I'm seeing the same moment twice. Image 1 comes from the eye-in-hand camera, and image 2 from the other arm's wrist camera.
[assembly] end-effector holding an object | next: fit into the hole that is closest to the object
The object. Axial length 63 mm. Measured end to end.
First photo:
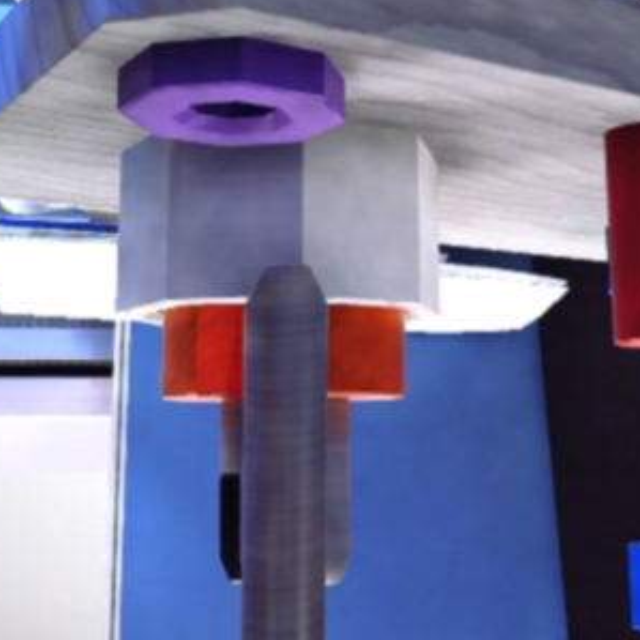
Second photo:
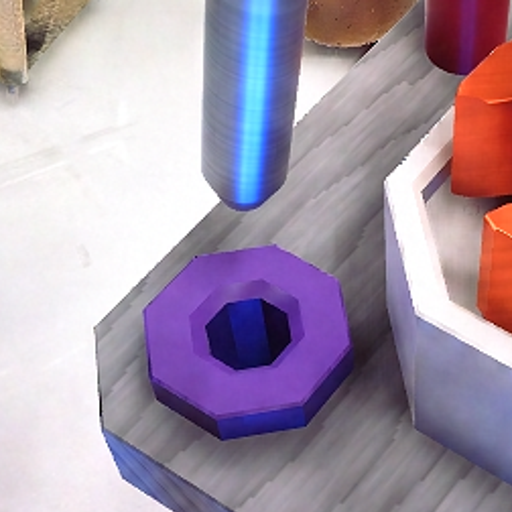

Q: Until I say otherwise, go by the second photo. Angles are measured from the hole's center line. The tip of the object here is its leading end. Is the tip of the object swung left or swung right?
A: It's swung left.

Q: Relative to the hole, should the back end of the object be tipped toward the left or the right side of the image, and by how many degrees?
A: Toward the left side, 9 degrees

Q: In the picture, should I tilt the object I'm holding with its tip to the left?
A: No

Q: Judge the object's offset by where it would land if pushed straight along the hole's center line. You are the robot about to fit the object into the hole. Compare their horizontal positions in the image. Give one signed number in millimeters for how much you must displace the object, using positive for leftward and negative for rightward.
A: +2 mm

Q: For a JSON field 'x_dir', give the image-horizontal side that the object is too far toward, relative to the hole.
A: right

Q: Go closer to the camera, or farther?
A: Closer.

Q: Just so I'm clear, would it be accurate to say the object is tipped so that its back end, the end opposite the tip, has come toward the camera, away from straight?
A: Yes

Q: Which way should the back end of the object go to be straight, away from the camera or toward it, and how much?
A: Away from the camera, 3 degrees.
